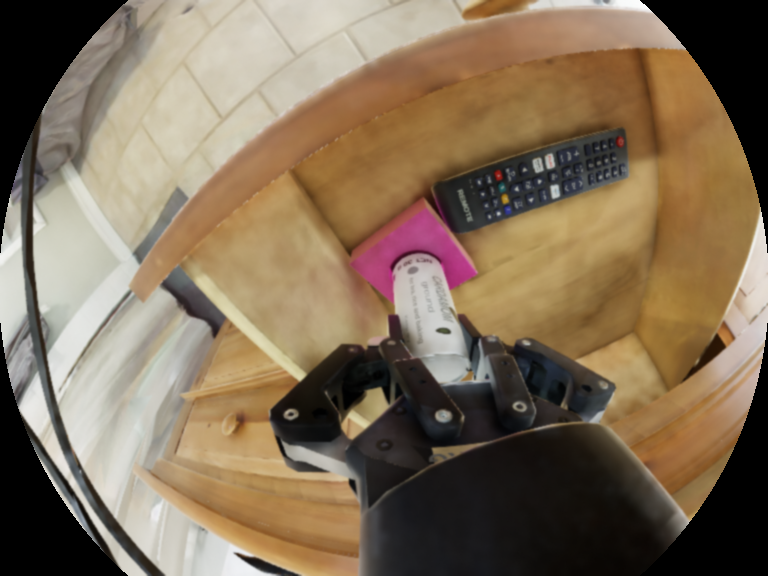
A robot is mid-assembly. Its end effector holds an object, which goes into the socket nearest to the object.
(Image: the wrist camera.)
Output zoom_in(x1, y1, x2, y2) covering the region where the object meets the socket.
zoom_in(330, 220, 530, 420)
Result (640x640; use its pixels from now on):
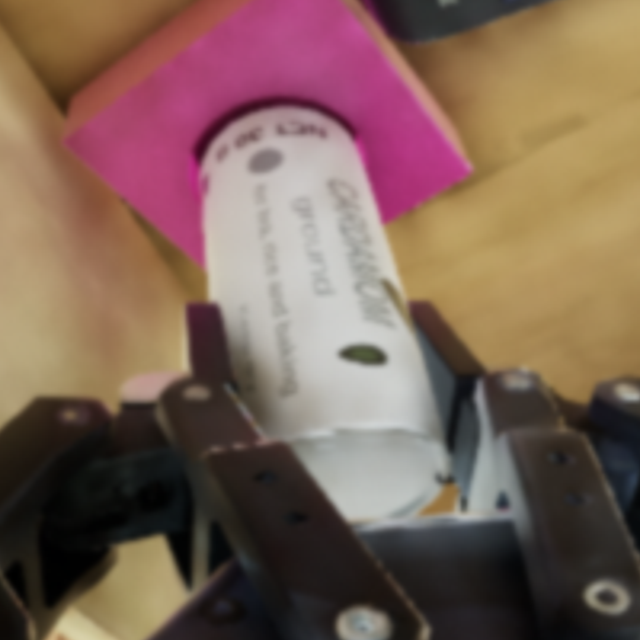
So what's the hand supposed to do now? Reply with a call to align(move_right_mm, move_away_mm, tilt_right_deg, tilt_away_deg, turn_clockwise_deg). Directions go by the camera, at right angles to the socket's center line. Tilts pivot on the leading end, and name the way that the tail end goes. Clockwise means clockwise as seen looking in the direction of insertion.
align(-0.5, 2.2, -3, -2, 0)
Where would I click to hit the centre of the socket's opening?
(277, 172)
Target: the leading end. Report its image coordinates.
(279, 172)
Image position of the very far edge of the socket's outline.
(285, 239)
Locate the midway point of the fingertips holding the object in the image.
(308, 341)
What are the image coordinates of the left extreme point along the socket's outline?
(189, 182)
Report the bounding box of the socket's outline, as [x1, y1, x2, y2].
[188, 96, 365, 239]
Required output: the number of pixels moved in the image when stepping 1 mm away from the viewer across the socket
3.2
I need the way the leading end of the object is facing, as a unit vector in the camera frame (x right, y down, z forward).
[-0.03, -0.65, 0.76]
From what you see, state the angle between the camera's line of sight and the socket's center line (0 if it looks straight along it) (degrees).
37°
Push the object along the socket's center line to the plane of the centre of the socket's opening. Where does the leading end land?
(279, 165)
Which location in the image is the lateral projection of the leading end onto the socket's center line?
(278, 179)
